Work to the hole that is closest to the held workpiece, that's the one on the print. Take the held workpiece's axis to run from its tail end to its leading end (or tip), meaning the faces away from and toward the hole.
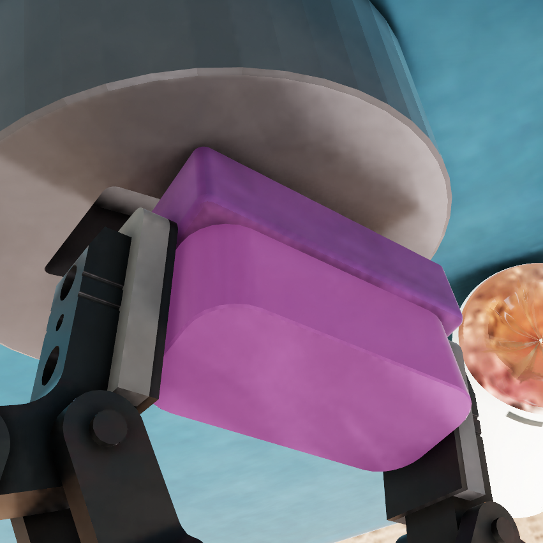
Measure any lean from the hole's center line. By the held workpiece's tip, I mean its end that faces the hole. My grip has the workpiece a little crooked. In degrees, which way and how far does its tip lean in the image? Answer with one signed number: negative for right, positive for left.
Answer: -2°
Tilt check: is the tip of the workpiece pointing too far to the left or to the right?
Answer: right
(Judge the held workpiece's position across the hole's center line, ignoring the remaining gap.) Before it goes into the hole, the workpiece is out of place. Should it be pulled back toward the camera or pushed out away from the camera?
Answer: Pushed out
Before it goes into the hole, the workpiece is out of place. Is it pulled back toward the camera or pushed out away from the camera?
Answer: Pulled back
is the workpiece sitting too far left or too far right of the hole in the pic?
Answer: too far right
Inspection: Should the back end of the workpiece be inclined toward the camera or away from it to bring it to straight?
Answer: The back end should be inclined 16° away from the camera.
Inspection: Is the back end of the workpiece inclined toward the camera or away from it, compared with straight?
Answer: The back end is inclined 16° toward the camera.
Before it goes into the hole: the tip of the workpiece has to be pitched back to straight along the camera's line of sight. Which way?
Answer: Toward the lens
